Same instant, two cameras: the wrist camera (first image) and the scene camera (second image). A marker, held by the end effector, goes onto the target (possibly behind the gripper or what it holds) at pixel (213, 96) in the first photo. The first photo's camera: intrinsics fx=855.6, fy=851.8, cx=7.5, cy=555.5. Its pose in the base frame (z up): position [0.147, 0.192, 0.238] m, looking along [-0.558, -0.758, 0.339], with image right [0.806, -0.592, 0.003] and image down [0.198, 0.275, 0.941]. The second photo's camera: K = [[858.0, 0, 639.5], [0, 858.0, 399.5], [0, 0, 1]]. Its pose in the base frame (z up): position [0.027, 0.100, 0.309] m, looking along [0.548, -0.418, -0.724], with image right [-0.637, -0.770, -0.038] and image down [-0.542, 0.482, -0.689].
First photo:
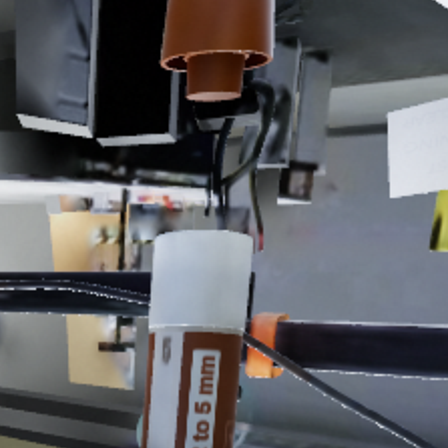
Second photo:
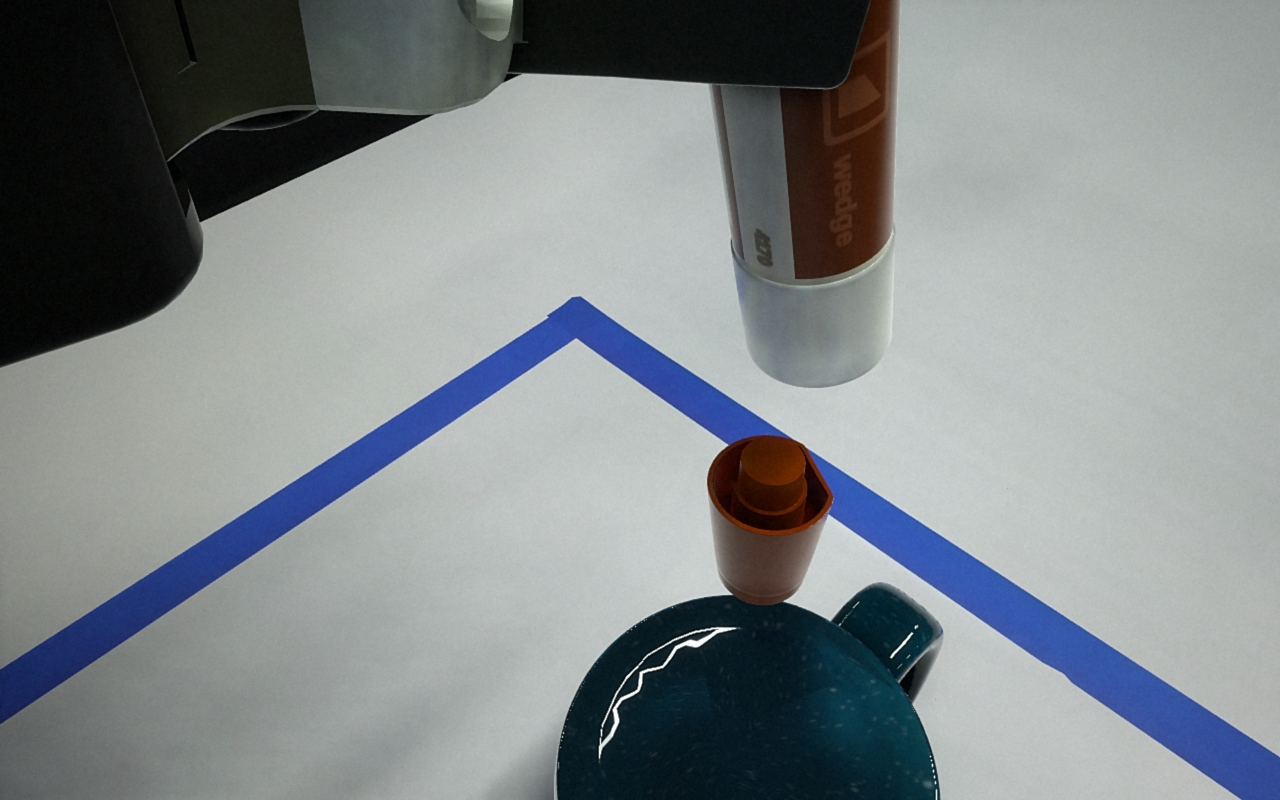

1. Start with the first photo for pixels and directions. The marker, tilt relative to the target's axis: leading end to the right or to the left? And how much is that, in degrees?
1° right
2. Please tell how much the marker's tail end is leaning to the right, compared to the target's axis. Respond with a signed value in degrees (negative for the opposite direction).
-1
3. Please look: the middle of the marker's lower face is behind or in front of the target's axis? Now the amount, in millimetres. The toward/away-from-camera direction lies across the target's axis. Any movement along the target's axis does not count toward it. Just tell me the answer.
4.0 mm behind
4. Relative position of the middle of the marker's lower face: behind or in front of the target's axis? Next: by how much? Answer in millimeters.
4.0 mm behind
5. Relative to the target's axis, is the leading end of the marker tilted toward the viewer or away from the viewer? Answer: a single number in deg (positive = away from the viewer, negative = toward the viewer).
10
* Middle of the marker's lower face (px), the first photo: (203, 238)
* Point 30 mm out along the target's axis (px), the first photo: (200, 279)
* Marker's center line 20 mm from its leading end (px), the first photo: (194, 349)
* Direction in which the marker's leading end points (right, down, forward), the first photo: [0.05, -0.98, -0.18]
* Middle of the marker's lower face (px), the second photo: (817, 334)
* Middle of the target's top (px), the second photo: (772, 459)
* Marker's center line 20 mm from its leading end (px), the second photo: (809, 205)
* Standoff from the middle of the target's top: 23.0 mm
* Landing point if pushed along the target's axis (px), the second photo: (799, 453)
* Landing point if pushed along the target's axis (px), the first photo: (213, 100)
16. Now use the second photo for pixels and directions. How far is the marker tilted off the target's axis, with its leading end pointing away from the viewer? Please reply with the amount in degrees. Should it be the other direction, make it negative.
5
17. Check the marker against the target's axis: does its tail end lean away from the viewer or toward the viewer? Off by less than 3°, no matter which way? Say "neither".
Toward
